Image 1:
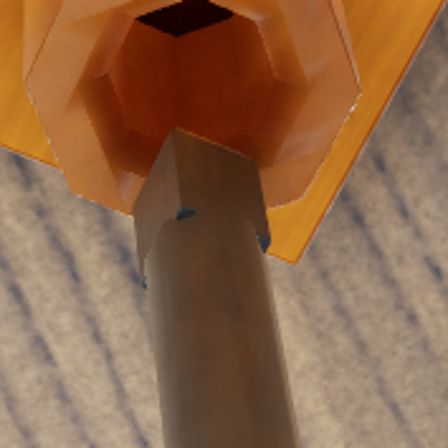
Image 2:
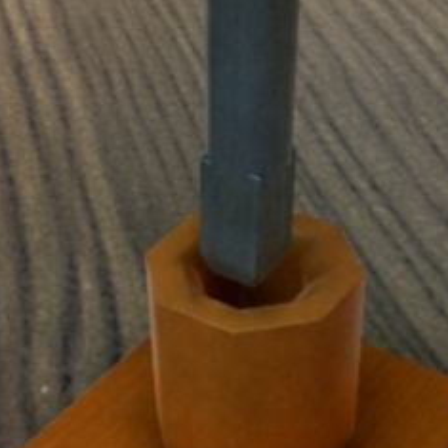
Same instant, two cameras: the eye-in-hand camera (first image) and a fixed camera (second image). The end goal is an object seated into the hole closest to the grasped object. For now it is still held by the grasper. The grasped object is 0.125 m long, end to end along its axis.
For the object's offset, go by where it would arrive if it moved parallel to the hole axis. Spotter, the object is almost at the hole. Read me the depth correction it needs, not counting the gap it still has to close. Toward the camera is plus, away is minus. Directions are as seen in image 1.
+5.6 mm
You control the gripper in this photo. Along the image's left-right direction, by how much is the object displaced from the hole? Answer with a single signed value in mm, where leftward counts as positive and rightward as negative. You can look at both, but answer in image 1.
+0.7 mm
